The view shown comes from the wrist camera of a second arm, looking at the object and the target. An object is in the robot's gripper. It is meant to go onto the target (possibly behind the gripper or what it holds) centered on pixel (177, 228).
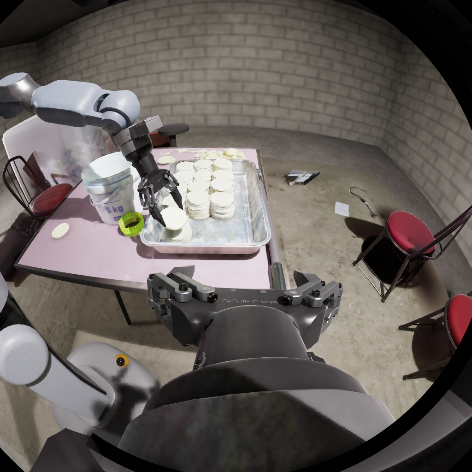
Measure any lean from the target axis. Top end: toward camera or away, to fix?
away
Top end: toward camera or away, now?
toward
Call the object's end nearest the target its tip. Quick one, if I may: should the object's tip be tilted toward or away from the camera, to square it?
Toward
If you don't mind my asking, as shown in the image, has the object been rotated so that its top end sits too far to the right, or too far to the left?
Its top end sits 9° too far to the right.
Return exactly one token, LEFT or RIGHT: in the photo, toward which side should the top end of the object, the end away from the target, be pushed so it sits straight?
LEFT
